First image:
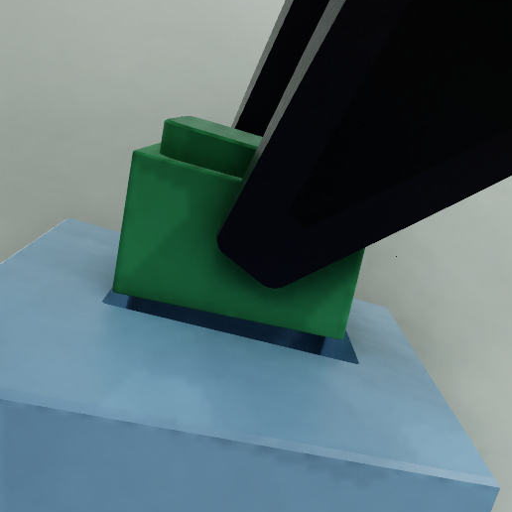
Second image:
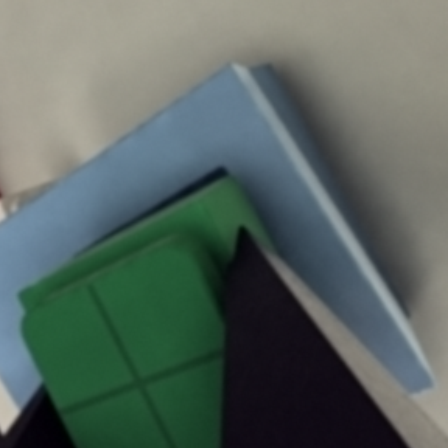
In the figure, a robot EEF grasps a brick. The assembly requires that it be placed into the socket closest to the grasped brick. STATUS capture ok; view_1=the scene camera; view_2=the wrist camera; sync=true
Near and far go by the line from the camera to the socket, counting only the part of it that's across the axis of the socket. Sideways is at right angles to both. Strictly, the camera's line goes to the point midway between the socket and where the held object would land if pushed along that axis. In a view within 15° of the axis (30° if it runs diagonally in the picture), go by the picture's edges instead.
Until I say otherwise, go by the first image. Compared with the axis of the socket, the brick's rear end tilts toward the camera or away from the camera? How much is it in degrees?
Toward, 0.6°

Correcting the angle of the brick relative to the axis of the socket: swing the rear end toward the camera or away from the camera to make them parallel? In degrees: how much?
Away, 0.6°

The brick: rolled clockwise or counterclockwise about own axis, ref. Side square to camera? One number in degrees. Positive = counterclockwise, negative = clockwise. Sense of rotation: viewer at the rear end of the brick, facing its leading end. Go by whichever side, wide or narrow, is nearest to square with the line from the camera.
-1.2

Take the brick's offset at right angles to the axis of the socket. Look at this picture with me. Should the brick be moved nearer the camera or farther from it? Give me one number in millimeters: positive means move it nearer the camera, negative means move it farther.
+2 mm

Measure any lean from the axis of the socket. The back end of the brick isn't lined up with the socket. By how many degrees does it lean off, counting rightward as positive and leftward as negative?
-3.5°

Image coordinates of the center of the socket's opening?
(241,303)

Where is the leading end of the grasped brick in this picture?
(241,290)

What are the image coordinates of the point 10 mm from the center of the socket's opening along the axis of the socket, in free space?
(257,244)

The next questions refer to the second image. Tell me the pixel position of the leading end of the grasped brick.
(198,295)

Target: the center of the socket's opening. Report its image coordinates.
(194,296)

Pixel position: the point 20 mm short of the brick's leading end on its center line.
(153,363)

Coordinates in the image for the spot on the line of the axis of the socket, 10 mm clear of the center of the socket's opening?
(177,328)

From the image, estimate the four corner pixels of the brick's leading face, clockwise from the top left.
(86,249), (233,172), (329,348), (167,404)

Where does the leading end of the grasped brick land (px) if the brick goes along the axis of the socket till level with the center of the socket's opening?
(200,290)

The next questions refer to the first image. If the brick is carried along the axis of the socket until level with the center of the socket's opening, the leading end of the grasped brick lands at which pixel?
(239,299)

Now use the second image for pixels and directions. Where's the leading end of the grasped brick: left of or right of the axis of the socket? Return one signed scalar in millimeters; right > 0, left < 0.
+1

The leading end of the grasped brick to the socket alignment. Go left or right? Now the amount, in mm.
Left, 1 mm
